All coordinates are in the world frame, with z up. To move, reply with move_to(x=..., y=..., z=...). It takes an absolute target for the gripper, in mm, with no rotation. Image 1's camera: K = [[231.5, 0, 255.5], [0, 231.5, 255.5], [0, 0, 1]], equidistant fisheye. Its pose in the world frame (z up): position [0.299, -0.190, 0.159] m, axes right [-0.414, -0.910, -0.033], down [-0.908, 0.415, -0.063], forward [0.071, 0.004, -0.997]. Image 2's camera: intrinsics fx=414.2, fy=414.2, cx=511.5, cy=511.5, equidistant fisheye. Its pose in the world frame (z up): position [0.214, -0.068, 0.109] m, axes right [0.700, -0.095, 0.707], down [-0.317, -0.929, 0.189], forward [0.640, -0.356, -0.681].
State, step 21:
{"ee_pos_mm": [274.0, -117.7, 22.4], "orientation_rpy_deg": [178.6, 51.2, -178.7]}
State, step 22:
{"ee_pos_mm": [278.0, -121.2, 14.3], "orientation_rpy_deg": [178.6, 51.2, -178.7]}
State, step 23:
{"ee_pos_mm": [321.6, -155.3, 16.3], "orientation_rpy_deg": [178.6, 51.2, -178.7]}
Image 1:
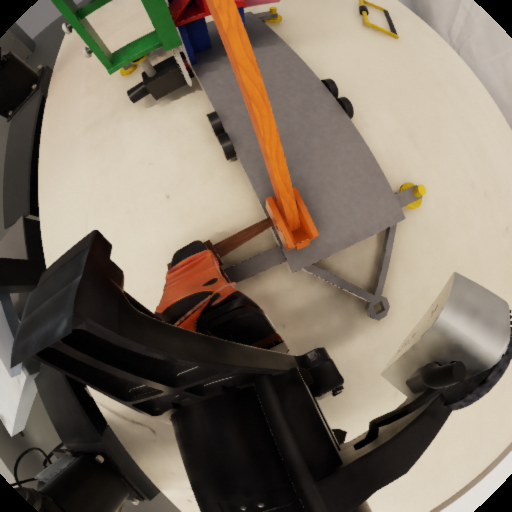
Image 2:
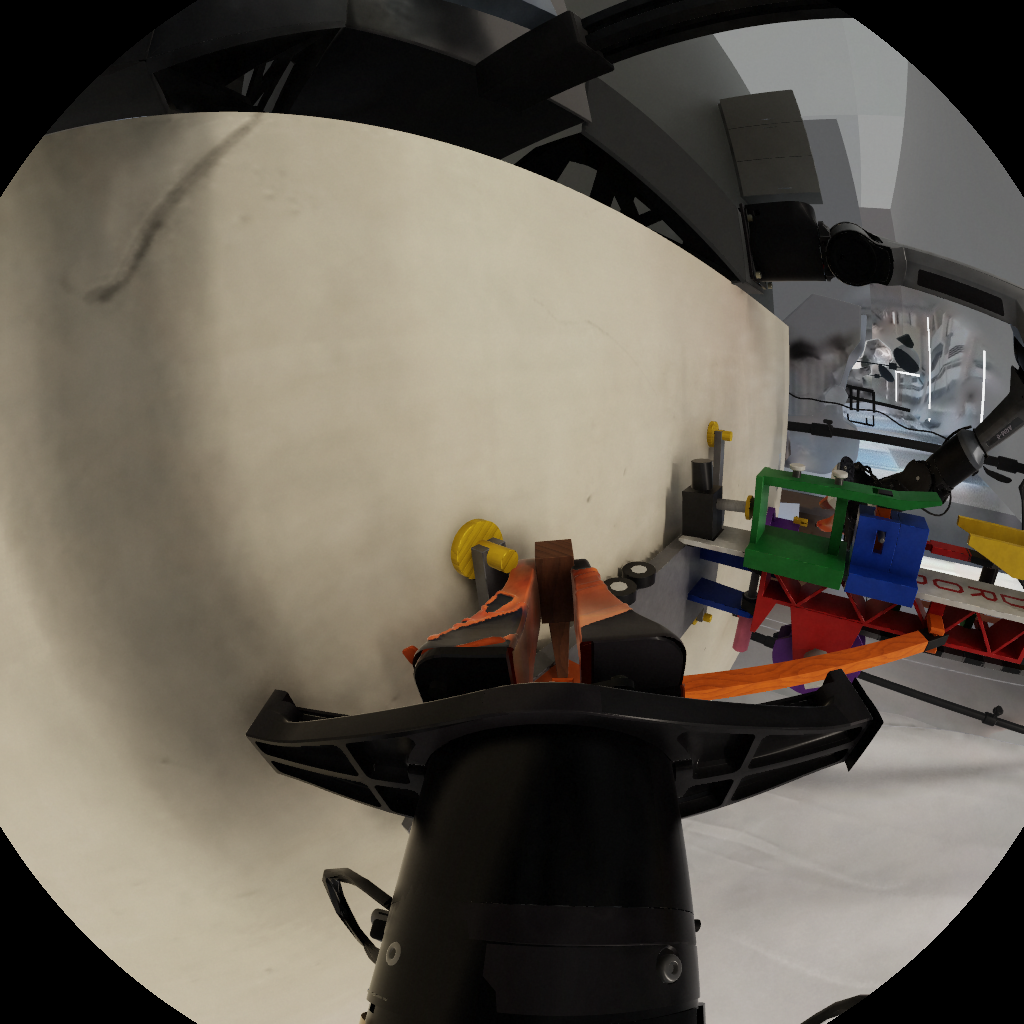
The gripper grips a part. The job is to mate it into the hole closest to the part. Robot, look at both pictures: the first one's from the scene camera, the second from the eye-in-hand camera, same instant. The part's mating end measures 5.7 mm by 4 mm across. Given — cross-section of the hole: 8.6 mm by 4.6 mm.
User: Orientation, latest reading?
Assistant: [178.6, 51.2, -178.7]
